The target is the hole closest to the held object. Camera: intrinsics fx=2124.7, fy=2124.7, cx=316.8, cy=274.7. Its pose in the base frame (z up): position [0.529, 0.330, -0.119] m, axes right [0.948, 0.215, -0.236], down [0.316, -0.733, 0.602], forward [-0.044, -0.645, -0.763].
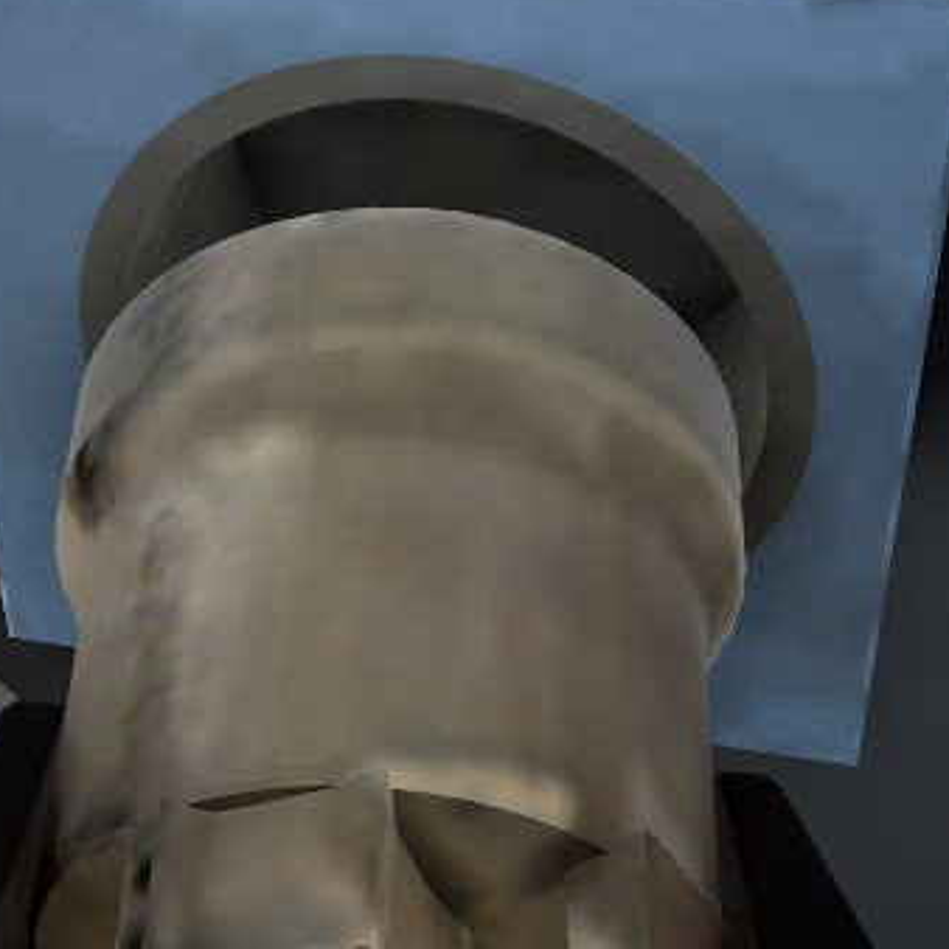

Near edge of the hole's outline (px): (515, 116)
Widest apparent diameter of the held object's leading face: 656 px
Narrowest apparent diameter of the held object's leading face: 460 px
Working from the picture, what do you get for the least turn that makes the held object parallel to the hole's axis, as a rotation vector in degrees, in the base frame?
[-2, -10, 0]
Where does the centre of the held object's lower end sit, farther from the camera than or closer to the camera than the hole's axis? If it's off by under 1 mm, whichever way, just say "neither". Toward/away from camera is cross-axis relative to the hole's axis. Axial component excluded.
neither
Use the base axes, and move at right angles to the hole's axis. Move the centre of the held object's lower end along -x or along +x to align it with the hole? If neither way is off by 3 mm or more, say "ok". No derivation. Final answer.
ok
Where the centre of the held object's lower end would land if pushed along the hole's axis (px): (425, 381)
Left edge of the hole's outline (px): (119, 282)
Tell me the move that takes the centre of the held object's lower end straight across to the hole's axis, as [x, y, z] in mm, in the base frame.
[0.5, 0.4, 0.0]
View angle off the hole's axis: 42 degrees
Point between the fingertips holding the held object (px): (381, 802)
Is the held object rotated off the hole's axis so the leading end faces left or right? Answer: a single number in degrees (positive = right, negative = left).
-10
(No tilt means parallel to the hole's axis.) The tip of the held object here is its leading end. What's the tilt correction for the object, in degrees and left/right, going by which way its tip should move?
10° right
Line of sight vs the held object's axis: 47 degrees
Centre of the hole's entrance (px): (434, 379)
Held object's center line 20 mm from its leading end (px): (387, 715)
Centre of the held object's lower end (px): (404, 449)
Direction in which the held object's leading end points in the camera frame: [0.08, -0.67, 0.74]
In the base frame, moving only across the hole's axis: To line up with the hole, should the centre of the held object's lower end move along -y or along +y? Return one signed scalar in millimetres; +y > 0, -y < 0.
0.4
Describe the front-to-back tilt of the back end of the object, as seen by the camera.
Leaning away from the camera
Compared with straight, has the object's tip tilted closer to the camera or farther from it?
Closer to the camera.
